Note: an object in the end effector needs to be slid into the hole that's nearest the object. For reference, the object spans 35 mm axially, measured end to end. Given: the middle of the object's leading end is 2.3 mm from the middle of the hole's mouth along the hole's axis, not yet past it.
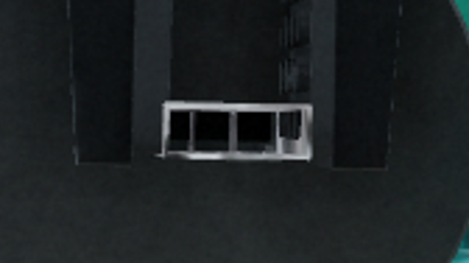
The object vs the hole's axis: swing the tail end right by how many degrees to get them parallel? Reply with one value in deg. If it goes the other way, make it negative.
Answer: -2.4

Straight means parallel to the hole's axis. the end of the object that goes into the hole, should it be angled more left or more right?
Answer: right

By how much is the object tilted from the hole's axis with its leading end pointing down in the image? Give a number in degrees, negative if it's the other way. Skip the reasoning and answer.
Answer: 5.0

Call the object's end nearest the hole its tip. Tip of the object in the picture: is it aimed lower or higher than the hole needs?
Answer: lower

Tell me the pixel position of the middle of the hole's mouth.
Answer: (216, 131)

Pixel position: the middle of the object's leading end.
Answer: (211, 133)

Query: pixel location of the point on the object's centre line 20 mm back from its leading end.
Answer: (225, 133)

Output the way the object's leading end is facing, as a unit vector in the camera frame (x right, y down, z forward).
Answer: [-0.14, 0.07, 0.99]

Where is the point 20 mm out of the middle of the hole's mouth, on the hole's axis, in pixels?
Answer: (221, 150)

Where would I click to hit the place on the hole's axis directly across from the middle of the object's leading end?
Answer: (217, 133)

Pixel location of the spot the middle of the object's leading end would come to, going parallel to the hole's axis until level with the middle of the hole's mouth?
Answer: (211, 131)

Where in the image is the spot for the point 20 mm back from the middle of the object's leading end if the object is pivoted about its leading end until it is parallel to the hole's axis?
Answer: (216, 152)

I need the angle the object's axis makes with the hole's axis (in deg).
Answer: 5.6°
